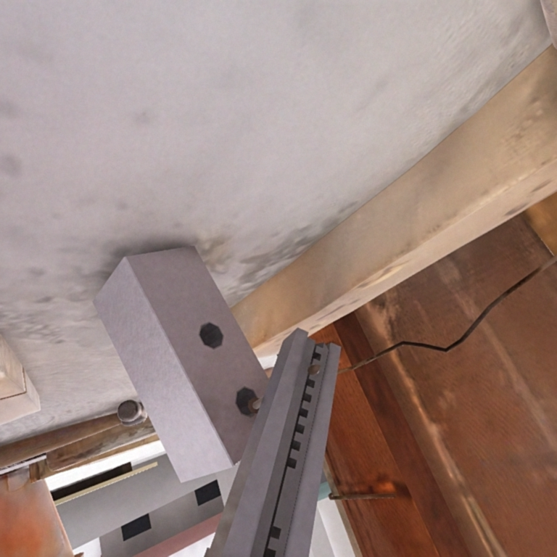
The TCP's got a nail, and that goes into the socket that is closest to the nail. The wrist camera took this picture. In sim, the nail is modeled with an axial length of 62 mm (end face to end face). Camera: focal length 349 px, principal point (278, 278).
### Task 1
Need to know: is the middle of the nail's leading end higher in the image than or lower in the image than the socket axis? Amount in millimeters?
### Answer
2.8 mm lower
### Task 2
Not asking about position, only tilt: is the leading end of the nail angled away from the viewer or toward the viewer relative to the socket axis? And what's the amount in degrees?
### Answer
22° away
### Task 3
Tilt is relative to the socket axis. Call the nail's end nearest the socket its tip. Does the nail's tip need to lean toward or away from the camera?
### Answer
It needs to lean toward the camera.
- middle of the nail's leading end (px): (255, 405)
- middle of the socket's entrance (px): (247, 401)
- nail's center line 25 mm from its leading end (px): (274, 393)
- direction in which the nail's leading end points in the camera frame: [-0.33, 0.47, 0.82]
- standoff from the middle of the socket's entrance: 3.4 mm
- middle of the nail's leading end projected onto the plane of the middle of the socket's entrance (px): (250, 408)
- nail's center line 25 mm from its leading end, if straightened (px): (295, 387)
